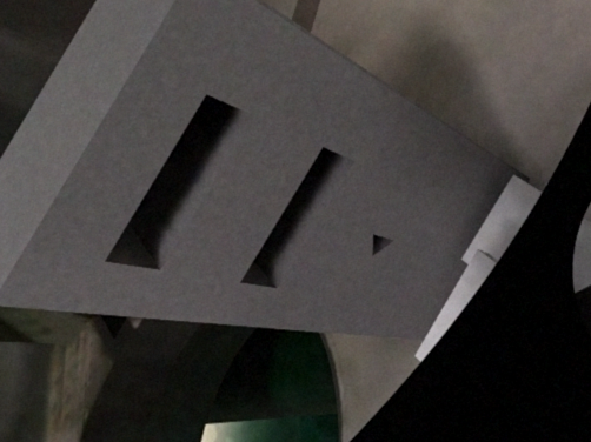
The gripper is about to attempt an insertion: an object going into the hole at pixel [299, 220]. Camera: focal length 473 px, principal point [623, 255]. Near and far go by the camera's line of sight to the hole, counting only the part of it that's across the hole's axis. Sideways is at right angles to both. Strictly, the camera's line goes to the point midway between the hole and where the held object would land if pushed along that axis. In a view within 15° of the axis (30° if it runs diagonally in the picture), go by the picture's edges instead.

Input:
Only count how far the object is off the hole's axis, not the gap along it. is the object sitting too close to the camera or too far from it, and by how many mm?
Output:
too far from the camera, 27.0 mm

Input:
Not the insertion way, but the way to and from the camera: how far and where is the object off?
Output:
27.0 mm too far from the camera

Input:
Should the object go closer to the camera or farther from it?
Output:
Closer

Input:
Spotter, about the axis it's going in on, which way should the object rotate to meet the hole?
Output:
Clockwise
